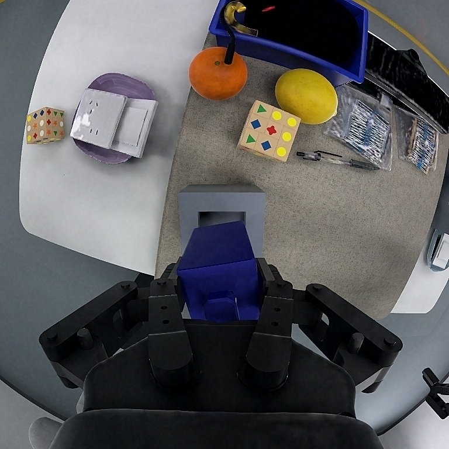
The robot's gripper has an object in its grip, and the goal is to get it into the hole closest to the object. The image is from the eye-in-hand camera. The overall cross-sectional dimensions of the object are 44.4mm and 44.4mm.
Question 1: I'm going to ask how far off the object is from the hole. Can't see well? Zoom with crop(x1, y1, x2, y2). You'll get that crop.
crop(130, 190, 300, 360)
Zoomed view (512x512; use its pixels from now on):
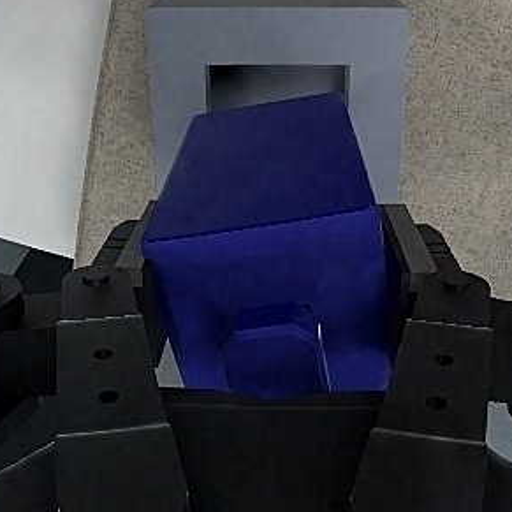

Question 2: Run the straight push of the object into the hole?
Not yet. Turn the object 10° clockwise, as seen from its back end. Then guide it straight in.

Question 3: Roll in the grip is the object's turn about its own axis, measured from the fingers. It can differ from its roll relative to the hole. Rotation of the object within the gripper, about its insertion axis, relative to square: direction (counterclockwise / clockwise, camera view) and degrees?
counterclockwise, 11°

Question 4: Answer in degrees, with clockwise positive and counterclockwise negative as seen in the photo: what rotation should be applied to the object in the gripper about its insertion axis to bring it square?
+11°
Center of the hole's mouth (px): [277, 133]
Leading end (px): [279, 172]
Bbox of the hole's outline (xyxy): [204, 63, 350, 197]
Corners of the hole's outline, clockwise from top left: [204, 63], [350, 63], [345, 197], [208, 197]
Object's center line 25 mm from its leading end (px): [279, 208]
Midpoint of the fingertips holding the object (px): [277, 249]
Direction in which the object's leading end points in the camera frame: [0.00, -0.29, 0.96]
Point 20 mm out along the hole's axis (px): [277, 153]
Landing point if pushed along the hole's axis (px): [279, 134]
